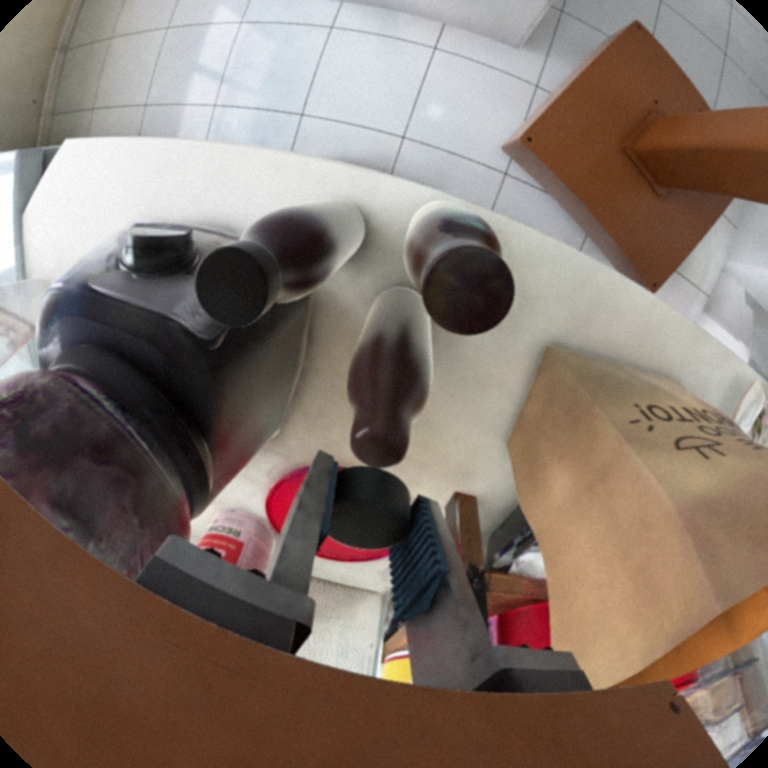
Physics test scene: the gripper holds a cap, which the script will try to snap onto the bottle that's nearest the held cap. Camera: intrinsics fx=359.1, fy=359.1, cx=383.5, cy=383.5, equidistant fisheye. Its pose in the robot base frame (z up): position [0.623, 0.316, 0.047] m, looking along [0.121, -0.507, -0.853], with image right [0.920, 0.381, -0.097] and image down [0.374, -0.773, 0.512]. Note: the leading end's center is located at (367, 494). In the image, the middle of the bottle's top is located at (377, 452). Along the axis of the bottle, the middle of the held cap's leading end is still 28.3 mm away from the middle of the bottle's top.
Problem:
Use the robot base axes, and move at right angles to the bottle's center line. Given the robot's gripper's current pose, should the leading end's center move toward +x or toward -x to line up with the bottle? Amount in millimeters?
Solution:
+x, 2 mm
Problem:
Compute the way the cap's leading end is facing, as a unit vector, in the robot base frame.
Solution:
[-0.01, 0.03, -1.00]
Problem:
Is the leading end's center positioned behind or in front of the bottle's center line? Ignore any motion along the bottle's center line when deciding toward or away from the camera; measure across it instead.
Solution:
in front
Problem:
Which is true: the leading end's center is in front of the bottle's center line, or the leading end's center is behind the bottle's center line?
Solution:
in front
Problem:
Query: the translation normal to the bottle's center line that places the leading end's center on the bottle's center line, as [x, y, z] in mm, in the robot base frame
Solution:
[2.0, -3.5, 0.0]
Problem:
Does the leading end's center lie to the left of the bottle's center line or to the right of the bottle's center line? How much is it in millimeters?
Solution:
left, 1 mm
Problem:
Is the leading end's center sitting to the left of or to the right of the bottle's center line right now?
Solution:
left
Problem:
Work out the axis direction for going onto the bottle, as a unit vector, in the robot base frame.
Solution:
[0.00, 0.00, -1.00]
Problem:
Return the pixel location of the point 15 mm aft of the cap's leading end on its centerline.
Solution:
(361, 527)
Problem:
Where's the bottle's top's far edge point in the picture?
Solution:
(374, 469)
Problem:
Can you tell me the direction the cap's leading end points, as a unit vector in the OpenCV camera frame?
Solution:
[0.10, -0.54, 0.84]
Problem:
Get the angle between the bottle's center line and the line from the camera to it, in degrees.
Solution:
42°
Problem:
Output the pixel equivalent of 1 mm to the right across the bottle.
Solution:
2.3
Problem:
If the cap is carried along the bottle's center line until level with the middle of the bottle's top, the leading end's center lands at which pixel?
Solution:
(376, 445)
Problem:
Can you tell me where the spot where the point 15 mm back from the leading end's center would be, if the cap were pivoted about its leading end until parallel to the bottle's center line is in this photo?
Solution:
(362, 527)
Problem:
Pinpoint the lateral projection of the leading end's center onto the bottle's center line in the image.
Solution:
(369, 501)
